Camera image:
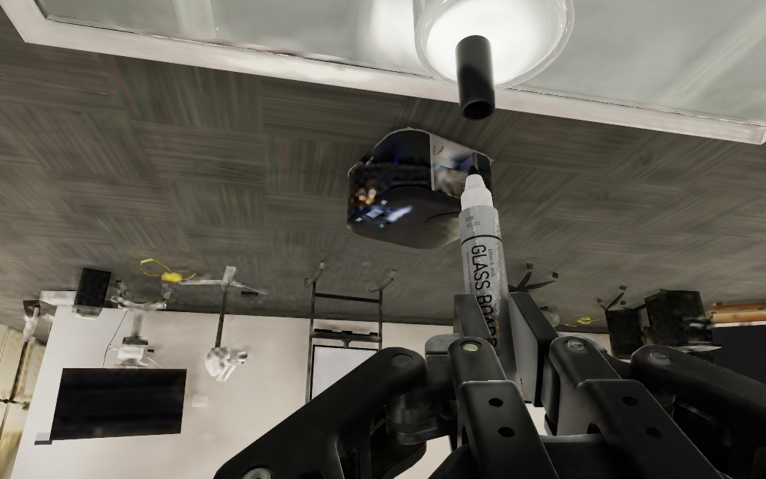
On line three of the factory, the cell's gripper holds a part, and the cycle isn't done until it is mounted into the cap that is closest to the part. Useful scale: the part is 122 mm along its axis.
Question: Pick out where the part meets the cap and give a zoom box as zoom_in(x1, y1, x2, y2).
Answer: zoom_in(350, 50, 570, 270)
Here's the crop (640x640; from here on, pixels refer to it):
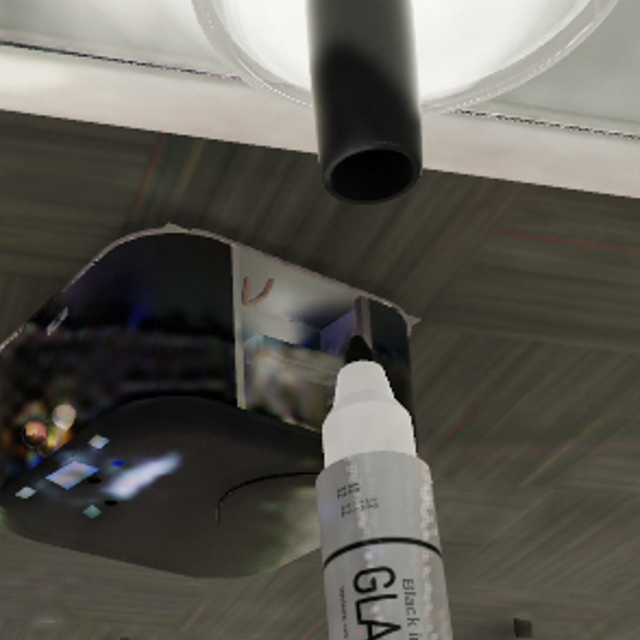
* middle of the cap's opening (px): (372, 175)
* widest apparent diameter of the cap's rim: 85 px
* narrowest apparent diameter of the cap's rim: 51 px
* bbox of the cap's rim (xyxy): [329, 148, 414, 201]
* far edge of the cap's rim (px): (373, 200)
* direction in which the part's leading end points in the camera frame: [-0.01, -0.89, 0.46]
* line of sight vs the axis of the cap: 53 degrees
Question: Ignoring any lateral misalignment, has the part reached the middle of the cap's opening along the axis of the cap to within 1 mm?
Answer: no
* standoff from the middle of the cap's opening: 35 mm
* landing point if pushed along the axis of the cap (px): (342, 144)
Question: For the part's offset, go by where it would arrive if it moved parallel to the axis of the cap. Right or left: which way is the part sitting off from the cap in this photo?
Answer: left
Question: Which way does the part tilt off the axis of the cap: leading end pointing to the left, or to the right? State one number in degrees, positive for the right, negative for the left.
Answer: -2
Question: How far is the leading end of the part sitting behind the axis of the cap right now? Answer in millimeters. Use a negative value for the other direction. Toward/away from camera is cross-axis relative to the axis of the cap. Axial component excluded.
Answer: -9
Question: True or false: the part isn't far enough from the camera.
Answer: True
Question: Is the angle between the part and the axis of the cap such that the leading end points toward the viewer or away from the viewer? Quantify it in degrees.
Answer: 5 degrees away
